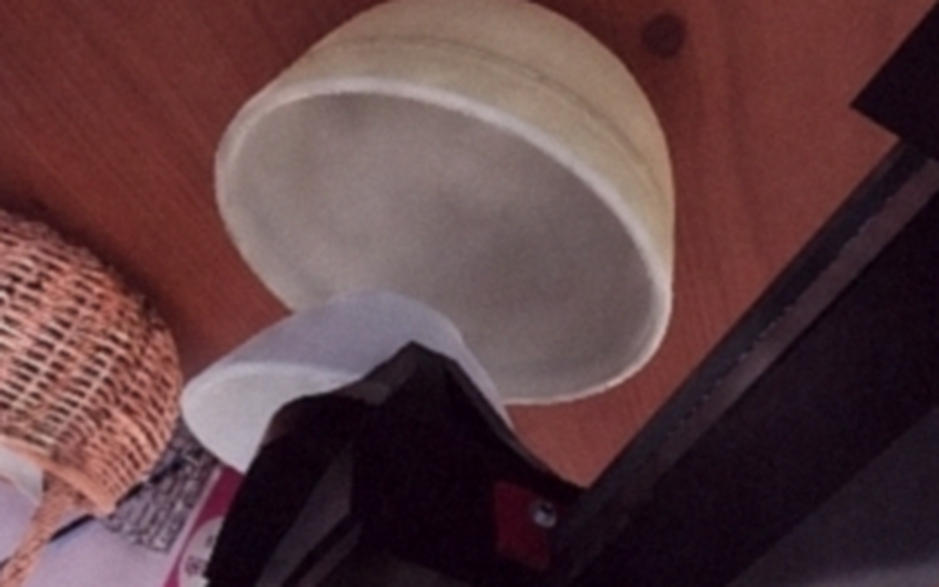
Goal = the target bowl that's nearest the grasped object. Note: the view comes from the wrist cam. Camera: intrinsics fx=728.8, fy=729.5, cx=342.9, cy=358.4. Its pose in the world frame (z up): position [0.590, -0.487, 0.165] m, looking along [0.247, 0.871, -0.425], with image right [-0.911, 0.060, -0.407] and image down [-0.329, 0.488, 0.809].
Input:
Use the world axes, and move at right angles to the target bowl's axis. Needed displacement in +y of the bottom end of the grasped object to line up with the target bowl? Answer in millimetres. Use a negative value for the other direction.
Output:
-17.6

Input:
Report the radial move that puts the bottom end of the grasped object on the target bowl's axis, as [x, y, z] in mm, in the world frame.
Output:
[-4.5, -17.6, 0.0]

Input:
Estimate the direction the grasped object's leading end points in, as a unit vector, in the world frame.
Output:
[0.14, 0.02, -0.99]

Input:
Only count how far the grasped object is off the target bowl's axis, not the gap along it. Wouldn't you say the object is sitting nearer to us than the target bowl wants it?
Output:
No

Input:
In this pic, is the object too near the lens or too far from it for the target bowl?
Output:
Too far

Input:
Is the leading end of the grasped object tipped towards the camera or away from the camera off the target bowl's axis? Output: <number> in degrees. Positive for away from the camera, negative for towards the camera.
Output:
3.0

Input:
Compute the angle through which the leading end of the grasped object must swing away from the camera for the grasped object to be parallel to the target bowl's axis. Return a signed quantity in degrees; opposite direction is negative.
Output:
-3.0

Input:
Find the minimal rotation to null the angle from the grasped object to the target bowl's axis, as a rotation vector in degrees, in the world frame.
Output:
[-1, 8, 0]

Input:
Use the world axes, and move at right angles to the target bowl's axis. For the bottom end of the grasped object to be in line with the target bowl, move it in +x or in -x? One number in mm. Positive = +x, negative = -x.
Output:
-4.5

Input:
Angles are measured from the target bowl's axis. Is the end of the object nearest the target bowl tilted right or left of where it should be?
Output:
left

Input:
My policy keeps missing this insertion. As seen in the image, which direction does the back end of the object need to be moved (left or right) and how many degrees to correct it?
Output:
Left, 7.6 degrees

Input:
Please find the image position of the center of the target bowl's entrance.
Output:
(420, 276)

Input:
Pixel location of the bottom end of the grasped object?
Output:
(390, 335)

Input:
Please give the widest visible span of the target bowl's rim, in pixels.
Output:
455

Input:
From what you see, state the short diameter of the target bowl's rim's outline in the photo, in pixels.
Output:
261

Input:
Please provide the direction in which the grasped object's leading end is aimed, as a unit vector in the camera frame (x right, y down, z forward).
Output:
[0.28, -0.84, 0.47]

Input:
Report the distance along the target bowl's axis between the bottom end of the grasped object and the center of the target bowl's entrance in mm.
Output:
9.1 mm

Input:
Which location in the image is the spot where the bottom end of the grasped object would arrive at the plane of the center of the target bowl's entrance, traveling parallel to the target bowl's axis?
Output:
(403, 309)
